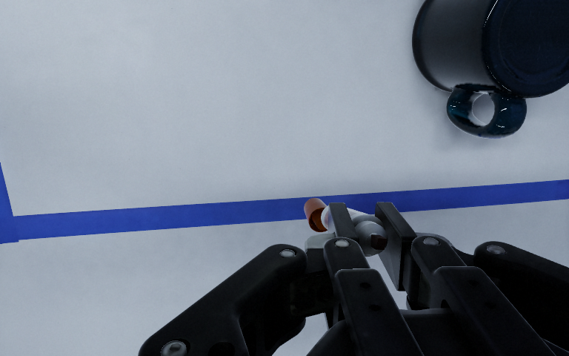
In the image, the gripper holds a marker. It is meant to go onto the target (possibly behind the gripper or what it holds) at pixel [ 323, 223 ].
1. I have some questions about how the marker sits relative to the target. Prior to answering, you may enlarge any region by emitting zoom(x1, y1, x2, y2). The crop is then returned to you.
zoom(290, 160, 390, 260)
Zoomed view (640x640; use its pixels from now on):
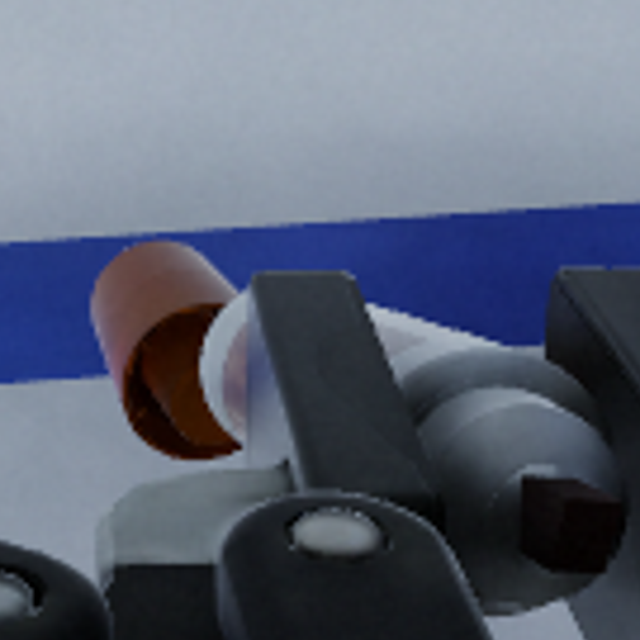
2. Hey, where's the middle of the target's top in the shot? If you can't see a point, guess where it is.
(218, 405)
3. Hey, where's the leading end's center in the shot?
(286, 368)
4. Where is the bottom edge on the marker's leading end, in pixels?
(287, 455)
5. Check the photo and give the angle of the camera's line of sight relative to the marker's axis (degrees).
9°
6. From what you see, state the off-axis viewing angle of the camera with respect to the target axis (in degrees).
29°
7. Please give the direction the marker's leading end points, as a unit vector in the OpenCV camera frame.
[-0.01, 0.02, 1.00]
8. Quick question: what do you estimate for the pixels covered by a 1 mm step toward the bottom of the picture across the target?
8.8
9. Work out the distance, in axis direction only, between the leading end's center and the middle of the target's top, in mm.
4.7 mm
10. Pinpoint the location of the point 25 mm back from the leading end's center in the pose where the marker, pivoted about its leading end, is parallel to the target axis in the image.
(363, 480)
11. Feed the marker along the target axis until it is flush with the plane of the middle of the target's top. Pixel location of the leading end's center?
(273, 349)
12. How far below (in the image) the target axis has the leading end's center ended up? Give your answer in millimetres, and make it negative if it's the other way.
-5.9
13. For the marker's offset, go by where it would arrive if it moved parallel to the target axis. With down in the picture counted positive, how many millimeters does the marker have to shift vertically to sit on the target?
5.9 mm
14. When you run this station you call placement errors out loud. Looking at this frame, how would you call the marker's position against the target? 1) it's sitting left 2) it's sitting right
2
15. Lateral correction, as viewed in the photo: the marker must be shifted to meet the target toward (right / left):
Left
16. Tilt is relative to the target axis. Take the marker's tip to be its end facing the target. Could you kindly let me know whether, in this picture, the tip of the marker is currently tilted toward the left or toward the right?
The tip is tilted toward the right.
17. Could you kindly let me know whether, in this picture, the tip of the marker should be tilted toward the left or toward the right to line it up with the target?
The tip should be tilted toward the left.
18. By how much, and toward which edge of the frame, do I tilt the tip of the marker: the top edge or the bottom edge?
20° toward the top edge
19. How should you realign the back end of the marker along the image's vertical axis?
Tilt it down
